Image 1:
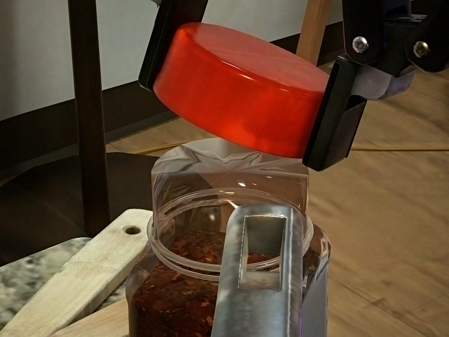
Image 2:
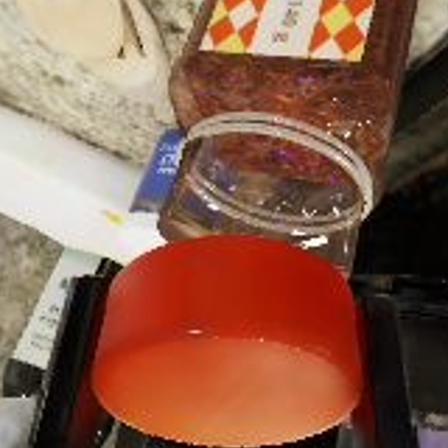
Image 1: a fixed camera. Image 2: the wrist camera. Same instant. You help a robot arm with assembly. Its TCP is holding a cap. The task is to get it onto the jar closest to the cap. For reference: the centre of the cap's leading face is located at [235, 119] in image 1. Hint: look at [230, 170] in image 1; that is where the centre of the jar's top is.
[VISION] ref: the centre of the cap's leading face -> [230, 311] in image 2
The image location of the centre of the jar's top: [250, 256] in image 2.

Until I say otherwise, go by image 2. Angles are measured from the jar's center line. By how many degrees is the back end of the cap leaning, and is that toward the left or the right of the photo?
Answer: 11.6°, toward the right.
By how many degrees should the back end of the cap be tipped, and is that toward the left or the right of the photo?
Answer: 11.6°, toward the left.
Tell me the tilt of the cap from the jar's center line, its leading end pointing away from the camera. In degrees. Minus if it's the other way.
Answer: 20.5
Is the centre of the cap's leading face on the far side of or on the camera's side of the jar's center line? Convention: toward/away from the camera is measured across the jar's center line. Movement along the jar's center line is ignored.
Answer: camera's side
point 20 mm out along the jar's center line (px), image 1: [229, 114]
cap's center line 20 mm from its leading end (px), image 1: [258, 62]
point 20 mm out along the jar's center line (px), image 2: [228, 331]
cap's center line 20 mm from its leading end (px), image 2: [227, 392]
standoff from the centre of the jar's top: 16.2 mm
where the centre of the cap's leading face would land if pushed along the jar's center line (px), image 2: [248, 249]
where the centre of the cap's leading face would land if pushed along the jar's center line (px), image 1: [235, 164]
